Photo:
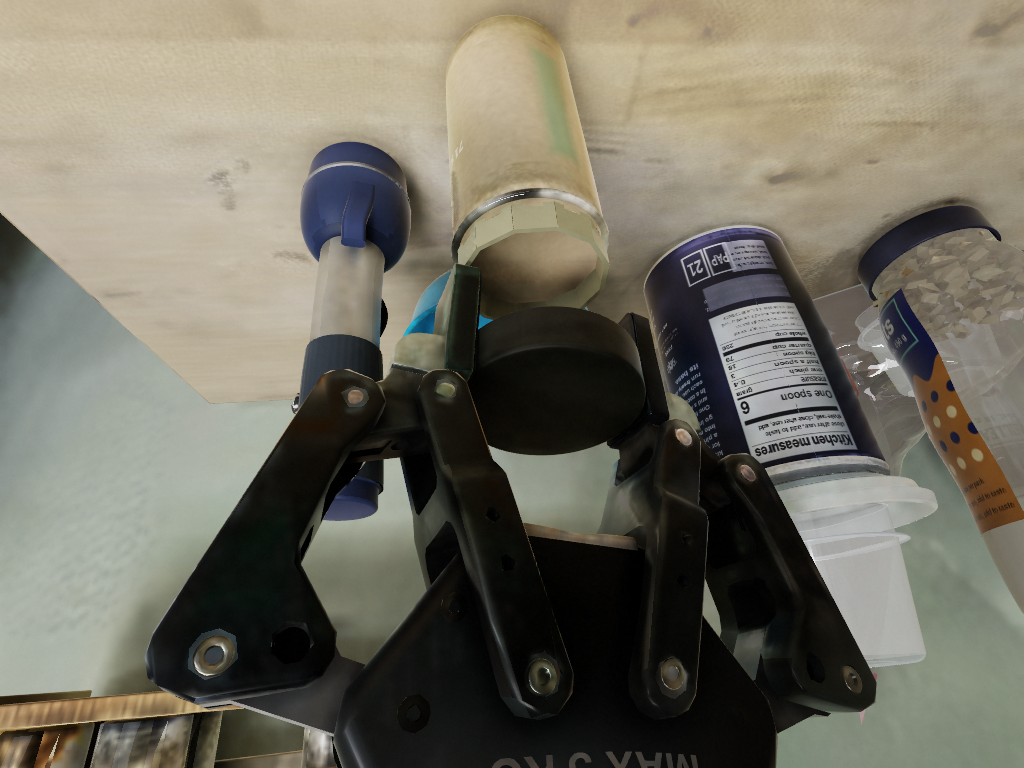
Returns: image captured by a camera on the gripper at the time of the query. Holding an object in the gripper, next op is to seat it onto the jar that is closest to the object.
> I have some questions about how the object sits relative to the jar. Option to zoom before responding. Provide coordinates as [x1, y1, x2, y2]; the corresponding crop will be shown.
[390, 180, 680, 470]
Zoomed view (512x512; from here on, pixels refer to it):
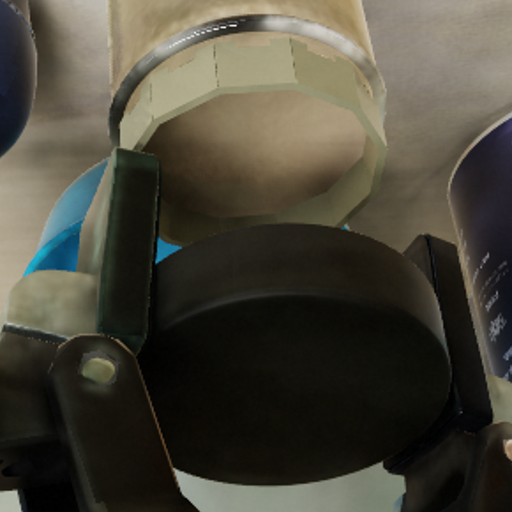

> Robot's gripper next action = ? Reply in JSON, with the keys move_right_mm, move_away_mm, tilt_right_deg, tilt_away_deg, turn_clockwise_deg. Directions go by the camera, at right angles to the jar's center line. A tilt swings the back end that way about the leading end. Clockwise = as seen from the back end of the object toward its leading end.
{"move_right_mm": -0.7, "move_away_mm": -5.1, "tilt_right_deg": 2, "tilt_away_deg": 10, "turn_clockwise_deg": 0}

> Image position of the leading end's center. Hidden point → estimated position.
(276, 336)

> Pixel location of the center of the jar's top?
(253, 180)

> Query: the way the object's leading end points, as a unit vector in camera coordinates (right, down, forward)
[-0.01, -0.79, 0.62]

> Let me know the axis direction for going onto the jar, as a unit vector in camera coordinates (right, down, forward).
[-0.07, -0.88, 0.47]

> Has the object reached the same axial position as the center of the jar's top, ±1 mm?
no

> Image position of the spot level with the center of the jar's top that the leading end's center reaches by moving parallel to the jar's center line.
(260, 198)

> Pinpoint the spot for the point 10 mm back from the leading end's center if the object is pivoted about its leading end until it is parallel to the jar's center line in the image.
(283, 393)

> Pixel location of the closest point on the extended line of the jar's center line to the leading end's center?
(270, 320)

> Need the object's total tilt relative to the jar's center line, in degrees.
10°
